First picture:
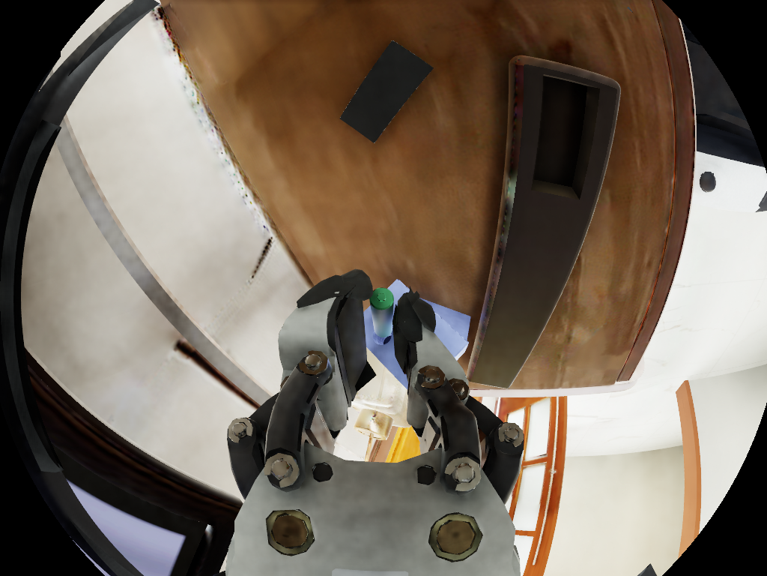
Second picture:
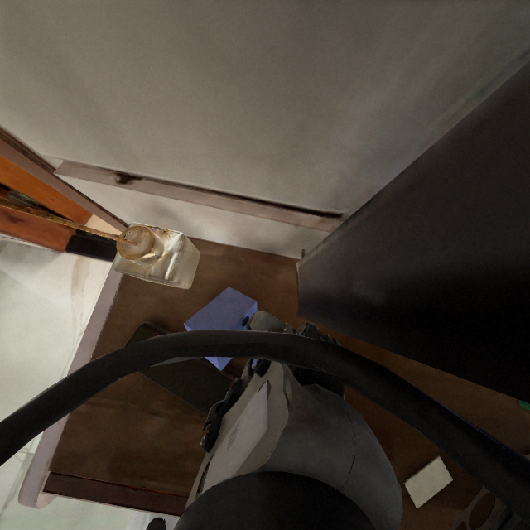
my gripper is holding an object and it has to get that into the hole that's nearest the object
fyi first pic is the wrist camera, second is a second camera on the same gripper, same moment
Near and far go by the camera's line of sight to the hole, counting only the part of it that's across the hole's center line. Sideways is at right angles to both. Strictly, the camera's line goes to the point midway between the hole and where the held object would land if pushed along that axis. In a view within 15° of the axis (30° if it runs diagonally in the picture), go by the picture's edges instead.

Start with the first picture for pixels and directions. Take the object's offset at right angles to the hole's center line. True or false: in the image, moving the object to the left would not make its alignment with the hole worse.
True
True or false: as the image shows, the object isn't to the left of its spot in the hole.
True
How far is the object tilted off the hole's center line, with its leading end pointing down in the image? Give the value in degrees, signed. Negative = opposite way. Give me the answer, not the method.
4
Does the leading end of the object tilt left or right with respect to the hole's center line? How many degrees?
Left, 12°
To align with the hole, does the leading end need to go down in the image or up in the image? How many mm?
Down, 3.0 mm
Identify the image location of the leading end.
(383, 329)
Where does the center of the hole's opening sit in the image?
(382, 335)
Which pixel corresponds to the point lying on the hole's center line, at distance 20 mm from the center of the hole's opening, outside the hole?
(372, 327)
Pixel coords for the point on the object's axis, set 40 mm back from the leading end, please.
(381, 301)
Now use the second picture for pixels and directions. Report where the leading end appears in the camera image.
(249, 324)
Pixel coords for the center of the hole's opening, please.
(245, 321)
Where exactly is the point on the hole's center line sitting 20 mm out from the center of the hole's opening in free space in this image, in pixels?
(262, 331)
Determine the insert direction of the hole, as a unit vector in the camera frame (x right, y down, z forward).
[-0.82, -0.33, 0.47]
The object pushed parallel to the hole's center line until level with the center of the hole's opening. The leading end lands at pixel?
(246, 322)
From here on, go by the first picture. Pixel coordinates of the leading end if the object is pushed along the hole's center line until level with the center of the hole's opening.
(384, 330)
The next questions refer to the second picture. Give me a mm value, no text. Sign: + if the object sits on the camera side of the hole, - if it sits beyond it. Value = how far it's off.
-3.3
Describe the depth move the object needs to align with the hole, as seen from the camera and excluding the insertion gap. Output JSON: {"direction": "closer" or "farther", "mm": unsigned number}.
{"direction": "closer", "mm": 3.3}
